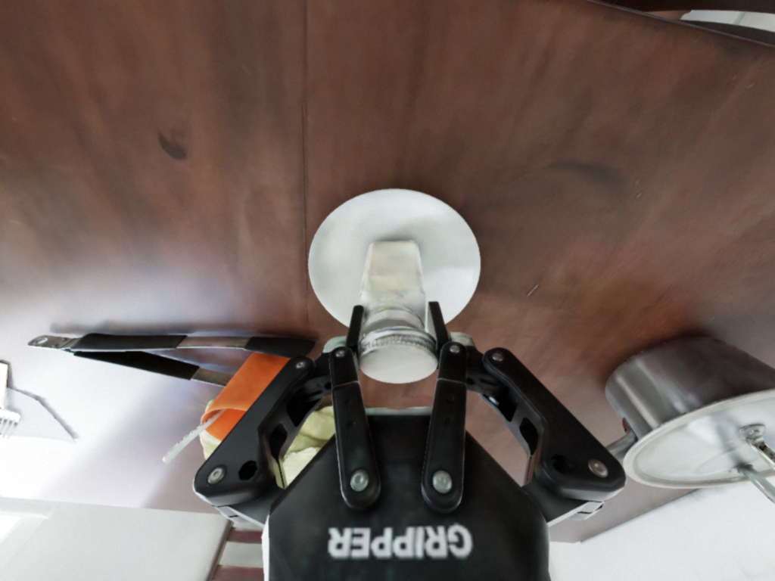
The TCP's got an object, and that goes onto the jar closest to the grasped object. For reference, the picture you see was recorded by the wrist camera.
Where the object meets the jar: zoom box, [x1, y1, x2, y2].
[310, 260, 460, 410]
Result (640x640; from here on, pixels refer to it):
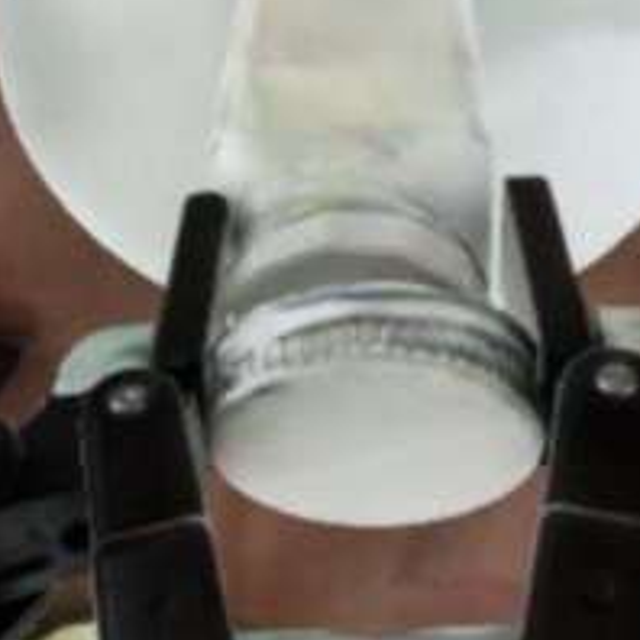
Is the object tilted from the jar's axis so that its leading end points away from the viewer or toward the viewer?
toward
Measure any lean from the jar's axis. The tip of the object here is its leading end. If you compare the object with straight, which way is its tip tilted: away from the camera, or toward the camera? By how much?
Toward the camera, 11 degrees
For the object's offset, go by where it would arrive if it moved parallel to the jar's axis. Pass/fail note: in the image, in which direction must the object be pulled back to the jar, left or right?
Left
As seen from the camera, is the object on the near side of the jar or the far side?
near
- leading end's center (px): (373, 381)
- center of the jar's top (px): (353, 349)
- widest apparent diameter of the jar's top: 278 px
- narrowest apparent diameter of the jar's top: 198 px
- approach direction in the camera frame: [0.03, -0.56, 0.83]
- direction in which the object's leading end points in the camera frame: [0.02, -0.71, 0.71]
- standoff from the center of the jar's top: 7 mm
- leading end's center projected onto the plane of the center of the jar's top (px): (373, 341)
